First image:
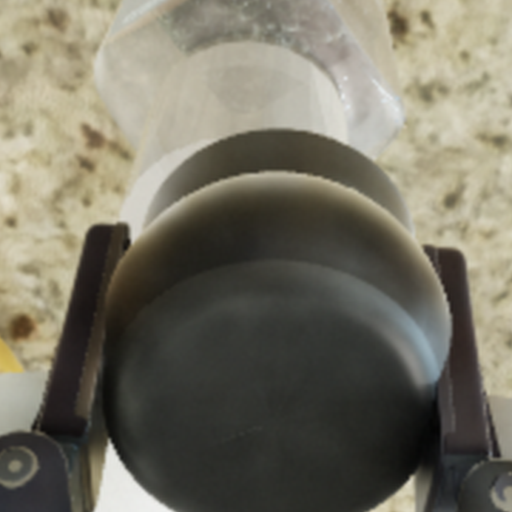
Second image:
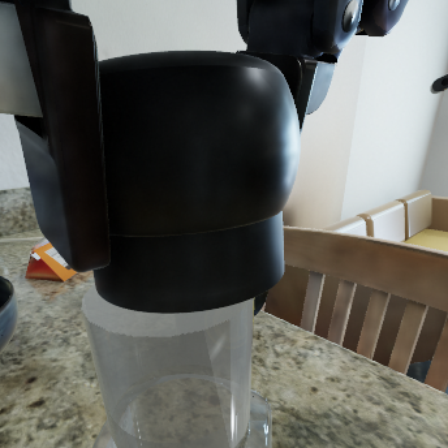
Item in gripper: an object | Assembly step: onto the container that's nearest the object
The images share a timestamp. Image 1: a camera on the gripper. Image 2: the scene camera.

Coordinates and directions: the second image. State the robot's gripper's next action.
Tilt the object's back end 2 degrees right and 3 degrees to the near side, pivoting on its leading end. Move the object 6 mm left and 4 mm to the near side. Then guide it straight on.
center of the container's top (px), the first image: (237, 241)
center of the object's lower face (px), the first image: (278, 252)
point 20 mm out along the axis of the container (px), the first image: (230, 313)
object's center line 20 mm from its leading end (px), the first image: (276, 320)
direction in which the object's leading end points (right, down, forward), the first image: [-0.04, -0.37, 0.93]
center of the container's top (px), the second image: (169, 289)
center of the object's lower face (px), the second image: (191, 270)
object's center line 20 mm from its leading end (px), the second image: (182, 191)
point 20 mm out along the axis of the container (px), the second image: (161, 209)
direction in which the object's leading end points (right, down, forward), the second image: [0.07, 0.92, 0.39]
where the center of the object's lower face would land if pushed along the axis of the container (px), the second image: (191, 280)
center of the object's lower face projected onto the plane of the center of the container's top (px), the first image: (279, 243)
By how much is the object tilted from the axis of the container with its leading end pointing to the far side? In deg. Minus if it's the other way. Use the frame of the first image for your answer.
3
